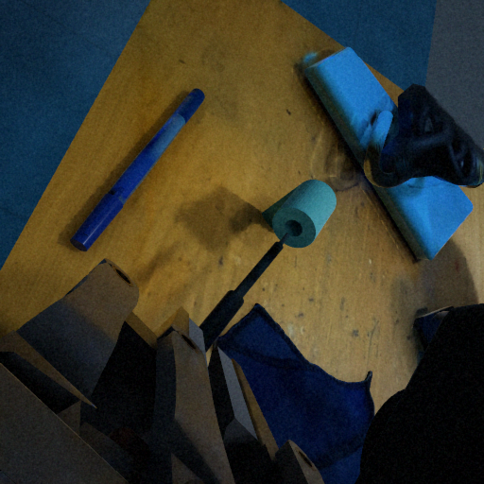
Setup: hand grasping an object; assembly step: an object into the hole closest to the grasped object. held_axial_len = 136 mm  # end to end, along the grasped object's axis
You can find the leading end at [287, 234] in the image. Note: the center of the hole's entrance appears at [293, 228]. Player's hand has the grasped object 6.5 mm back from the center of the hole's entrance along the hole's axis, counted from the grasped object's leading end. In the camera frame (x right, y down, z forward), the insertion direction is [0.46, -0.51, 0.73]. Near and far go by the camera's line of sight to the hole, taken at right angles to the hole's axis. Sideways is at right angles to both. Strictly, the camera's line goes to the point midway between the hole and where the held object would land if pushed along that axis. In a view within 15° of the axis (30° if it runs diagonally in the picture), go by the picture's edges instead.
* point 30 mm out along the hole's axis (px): [268, 261]
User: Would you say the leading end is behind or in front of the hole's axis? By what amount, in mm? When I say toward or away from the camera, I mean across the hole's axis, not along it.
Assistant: behind, 0.2 mm
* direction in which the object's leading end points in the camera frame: [0.53, -0.58, 0.62]
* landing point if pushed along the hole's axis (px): [292, 228]
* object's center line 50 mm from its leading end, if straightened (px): [240, 296]
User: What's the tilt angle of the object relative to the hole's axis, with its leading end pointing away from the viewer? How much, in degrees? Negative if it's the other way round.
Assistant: -8.7
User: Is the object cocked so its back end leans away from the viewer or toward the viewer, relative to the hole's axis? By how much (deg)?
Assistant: away, 8.7°
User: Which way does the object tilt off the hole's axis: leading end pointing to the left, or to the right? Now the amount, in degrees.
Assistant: right, 1.0°
